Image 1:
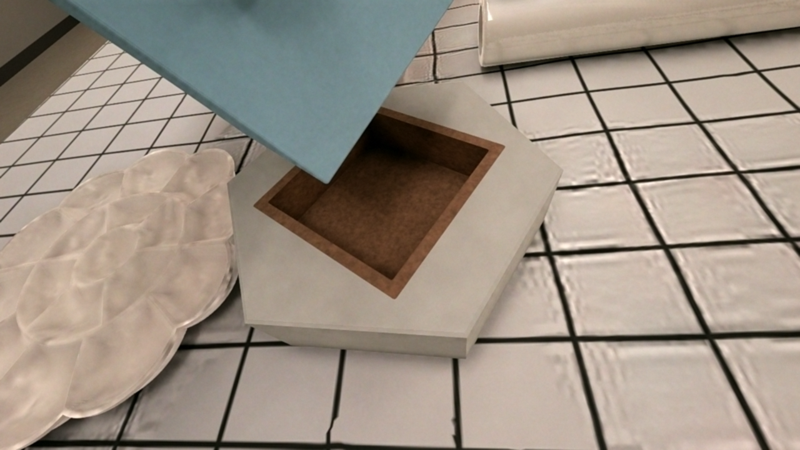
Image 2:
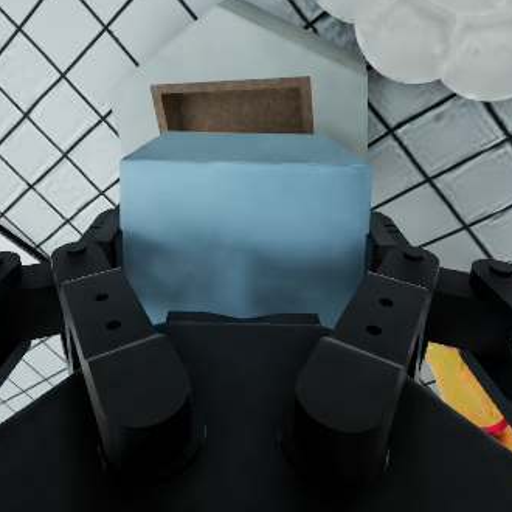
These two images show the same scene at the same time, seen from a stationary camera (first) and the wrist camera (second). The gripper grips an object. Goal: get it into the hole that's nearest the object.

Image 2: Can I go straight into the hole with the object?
Not yet. Tilt the object's back end 4.6° left and 21.5° farther from the camera, pivoting on its leading end. Twist it 6.4° counterclockwise, as seen from its back end. Shift the object 13.9 mm left. Then push it straight in.
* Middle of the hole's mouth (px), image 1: [376, 176]
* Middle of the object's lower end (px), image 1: [333, 75]
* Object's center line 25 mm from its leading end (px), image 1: [278, 13]
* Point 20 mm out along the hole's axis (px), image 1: [364, 143]
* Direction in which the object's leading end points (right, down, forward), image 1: [0.51, 0.39, 0.77]
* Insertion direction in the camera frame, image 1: [0.17, 0.54, 0.82]
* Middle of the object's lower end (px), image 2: [243, 209]
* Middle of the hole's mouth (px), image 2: [236, 154]
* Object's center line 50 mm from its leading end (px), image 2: [243, 253]
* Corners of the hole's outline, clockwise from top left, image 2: [159, 93], [300, 86], [308, 212], [184, 209]
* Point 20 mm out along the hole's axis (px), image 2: [227, 173]
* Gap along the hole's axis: 42.3 mm
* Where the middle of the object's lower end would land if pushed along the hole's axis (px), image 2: [259, 164]
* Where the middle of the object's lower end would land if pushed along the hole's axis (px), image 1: [364, 158]

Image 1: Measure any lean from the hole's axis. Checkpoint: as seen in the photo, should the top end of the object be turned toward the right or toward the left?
right
